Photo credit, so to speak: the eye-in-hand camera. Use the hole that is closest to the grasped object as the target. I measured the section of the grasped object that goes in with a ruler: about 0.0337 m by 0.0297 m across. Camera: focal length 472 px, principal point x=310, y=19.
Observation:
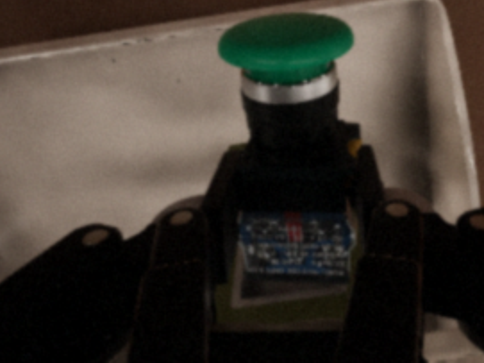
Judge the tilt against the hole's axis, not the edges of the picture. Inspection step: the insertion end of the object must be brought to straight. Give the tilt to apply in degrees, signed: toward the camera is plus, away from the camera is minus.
-8.2°

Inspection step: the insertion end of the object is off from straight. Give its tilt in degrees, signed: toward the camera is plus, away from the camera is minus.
8.2°

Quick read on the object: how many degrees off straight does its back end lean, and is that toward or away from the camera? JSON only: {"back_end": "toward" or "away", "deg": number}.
{"back_end": "away", "deg": 8.2}

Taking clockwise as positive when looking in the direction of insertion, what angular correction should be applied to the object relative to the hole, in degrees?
-7.2°

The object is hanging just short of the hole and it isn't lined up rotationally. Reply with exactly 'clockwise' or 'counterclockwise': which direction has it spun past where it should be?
clockwise

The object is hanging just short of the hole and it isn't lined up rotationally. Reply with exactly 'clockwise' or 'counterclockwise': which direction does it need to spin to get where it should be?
counterclockwise

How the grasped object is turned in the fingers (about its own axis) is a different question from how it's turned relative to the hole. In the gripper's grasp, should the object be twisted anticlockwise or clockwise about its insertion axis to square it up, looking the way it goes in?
Anticlockwise

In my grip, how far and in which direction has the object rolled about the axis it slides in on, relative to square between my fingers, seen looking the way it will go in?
5.5° clockwise

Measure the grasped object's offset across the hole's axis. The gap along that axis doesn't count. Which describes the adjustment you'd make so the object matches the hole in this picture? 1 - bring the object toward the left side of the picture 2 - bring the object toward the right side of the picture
1

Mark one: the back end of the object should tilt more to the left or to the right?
left

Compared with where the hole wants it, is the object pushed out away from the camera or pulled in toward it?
Pulled in

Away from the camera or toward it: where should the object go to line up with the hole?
Away from it
